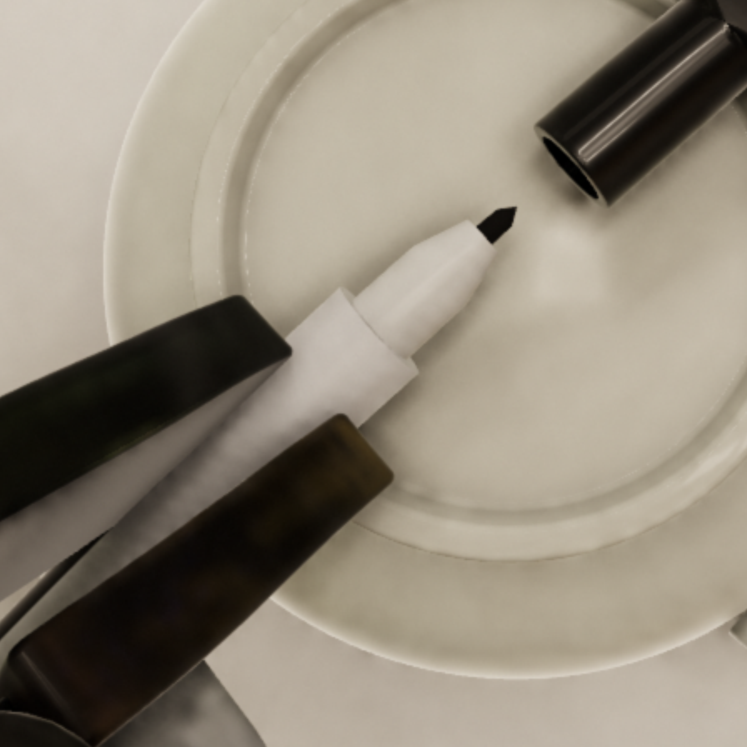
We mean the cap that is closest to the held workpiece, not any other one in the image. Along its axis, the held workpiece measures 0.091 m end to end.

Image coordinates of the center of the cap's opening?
(570, 167)
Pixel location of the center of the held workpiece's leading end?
(517, 206)
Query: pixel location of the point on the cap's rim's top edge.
(542, 136)
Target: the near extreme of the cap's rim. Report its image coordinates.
(575, 163)
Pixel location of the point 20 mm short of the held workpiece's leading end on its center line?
(346, 360)
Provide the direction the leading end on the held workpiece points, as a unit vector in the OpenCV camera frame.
[0.74, -0.67, 0.02]
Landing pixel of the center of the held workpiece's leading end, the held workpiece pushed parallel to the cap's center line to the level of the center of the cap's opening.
(568, 161)
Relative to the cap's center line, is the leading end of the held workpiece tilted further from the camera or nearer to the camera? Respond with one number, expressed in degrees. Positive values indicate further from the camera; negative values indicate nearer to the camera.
1
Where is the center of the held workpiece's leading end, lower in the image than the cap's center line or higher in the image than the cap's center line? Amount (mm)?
1 mm higher
